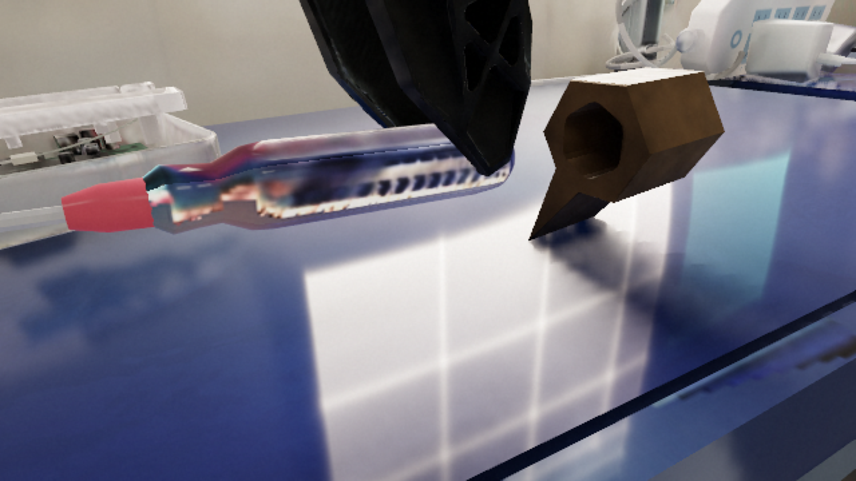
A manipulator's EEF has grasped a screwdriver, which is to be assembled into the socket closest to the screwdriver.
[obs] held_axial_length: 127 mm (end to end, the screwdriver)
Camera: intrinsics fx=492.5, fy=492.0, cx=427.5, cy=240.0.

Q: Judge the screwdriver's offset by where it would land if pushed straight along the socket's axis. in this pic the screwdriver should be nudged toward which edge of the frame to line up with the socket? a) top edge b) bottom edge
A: b

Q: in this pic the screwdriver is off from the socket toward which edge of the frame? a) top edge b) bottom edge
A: a

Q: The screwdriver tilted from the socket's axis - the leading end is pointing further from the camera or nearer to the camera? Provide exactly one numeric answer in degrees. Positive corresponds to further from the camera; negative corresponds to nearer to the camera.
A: 0.9

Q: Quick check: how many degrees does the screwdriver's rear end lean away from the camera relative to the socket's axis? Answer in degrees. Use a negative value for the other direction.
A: -0.9

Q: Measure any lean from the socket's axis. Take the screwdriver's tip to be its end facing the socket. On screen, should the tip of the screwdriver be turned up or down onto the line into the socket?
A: up

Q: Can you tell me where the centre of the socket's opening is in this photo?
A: [591, 141]

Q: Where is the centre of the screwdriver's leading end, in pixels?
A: [500, 153]

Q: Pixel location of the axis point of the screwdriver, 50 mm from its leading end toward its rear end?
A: [307, 181]

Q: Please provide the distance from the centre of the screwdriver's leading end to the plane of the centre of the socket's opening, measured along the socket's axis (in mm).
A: 33.7 mm

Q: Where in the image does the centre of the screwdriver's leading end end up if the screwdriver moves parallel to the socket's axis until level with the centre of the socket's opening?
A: [589, 132]
